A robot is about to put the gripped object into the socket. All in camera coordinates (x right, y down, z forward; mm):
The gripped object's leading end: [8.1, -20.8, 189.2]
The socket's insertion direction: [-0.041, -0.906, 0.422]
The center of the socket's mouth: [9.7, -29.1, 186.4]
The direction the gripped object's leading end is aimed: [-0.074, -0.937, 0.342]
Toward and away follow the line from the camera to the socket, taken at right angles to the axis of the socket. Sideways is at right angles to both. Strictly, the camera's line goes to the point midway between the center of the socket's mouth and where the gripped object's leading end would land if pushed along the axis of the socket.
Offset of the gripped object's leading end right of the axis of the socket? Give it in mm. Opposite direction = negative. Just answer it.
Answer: -2.3
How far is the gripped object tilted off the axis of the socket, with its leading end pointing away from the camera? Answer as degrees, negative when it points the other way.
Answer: -5
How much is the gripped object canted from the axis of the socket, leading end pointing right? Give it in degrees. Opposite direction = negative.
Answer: -1
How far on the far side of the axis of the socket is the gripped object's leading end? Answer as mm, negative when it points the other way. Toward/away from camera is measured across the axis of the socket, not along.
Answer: 5.9
